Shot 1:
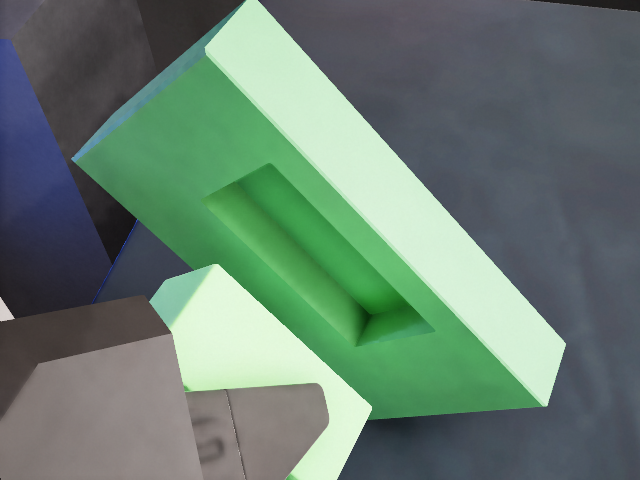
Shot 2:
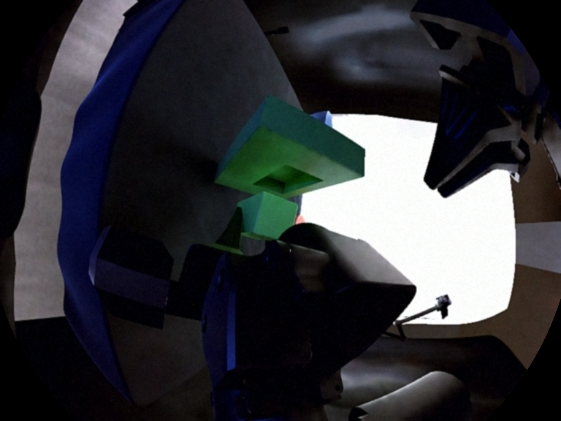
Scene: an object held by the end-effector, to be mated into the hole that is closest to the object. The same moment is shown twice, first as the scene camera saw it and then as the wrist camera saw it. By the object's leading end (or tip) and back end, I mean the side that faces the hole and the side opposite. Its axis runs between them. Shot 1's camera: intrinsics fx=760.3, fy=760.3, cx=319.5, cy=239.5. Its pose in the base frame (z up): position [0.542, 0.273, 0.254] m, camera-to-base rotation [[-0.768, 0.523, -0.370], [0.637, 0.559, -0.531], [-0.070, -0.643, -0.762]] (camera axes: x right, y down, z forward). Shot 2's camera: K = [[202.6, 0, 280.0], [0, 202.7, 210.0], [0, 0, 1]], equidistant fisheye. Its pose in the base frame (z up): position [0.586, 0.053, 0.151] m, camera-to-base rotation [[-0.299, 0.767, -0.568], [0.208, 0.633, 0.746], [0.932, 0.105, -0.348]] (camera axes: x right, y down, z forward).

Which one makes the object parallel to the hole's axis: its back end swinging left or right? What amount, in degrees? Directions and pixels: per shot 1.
1 degree right
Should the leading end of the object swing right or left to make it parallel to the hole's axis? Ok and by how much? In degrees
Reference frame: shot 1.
1 degree left
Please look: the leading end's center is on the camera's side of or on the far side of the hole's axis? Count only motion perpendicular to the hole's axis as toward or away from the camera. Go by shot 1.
Far side
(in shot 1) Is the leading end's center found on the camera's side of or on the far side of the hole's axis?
Far side
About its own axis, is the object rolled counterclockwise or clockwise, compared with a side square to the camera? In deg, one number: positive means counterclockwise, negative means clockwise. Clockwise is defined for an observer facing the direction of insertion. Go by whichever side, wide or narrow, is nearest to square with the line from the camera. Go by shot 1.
-25
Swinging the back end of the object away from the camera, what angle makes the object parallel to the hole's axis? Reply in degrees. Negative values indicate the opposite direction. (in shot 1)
-3
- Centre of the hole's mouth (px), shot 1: (317, 265)
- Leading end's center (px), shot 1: (269, 342)
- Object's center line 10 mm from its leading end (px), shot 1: (250, 373)
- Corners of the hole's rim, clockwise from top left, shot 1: (199, 200), (270, 161), (436, 331), (354, 347)
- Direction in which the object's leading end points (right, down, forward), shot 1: [0.45, -0.72, 0.52]
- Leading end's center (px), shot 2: (264, 203)
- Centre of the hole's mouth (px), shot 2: (284, 182)
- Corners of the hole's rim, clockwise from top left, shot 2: (252, 184), (286, 164), (324, 180), (282, 194)
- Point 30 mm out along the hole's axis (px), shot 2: (277, 216)
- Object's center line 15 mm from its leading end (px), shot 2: (259, 220)
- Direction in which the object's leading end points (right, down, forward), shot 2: [0.23, -0.95, 0.22]
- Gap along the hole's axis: 21.1 mm
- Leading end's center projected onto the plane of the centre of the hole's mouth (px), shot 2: (269, 179)
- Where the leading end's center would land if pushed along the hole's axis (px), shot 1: (303, 284)
